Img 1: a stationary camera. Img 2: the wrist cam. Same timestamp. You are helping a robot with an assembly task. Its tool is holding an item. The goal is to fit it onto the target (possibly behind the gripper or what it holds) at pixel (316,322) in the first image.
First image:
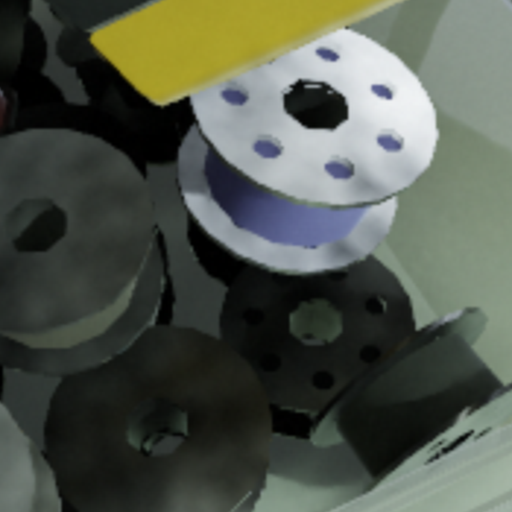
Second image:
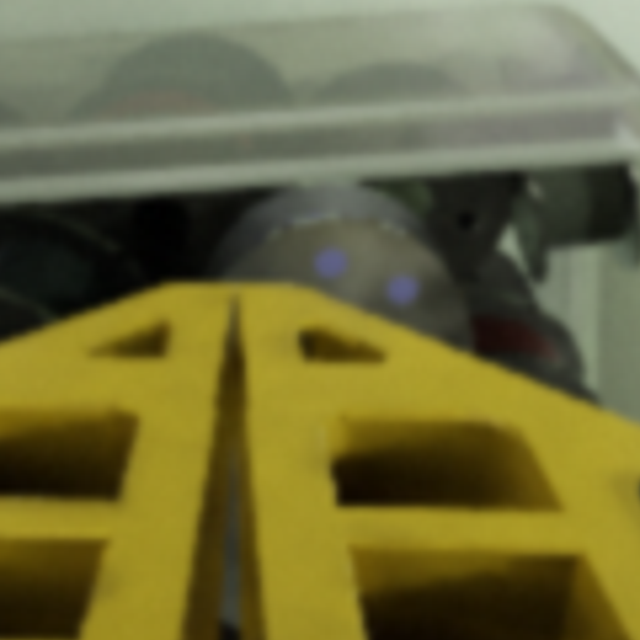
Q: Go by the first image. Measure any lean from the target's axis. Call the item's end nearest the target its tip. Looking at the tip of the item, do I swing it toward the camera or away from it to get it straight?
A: Away

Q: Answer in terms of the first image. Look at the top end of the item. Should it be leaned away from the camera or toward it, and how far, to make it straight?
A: Toward the camera, 6 degrees

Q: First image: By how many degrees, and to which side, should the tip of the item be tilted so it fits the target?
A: 12° to the right

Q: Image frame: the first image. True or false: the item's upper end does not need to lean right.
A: true

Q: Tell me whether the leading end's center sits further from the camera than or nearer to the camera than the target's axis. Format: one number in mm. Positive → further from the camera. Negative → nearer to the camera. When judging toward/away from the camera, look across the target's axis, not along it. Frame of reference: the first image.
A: 6.4

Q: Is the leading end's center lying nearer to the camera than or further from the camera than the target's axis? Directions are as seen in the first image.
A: Further
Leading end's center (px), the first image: (286,183)
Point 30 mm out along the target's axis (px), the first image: (359,100)
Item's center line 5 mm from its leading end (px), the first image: (302,141)
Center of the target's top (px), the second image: (401,203)
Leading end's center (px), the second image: (327,301)
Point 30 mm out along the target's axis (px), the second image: (455,433)
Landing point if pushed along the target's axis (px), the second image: (316,211)
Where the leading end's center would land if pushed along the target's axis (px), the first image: (279,267)

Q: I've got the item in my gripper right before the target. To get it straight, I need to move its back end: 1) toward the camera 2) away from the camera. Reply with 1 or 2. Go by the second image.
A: 2

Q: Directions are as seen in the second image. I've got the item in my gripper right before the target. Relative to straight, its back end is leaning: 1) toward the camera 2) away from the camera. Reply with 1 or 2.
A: 1
